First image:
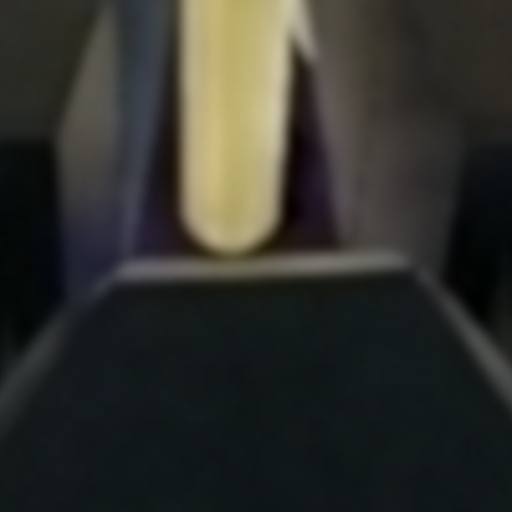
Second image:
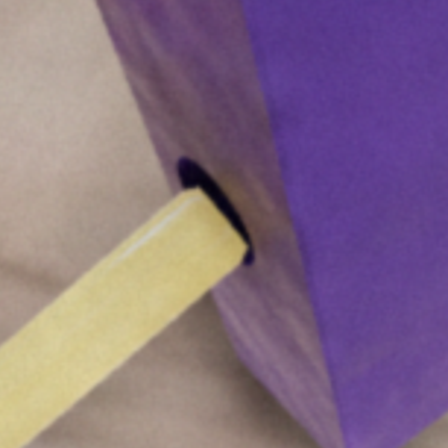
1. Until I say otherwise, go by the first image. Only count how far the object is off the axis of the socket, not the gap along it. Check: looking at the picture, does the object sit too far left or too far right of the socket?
Too far left

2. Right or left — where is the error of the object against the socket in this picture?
Left

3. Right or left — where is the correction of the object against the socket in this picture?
Right

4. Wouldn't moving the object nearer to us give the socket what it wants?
No

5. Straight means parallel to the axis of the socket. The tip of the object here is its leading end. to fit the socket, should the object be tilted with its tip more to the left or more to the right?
left

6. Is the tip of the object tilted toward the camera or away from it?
toward

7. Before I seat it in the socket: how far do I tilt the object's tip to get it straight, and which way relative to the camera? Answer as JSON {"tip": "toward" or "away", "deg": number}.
{"tip": "away", "deg": 15}

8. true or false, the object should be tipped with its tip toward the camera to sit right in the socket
false
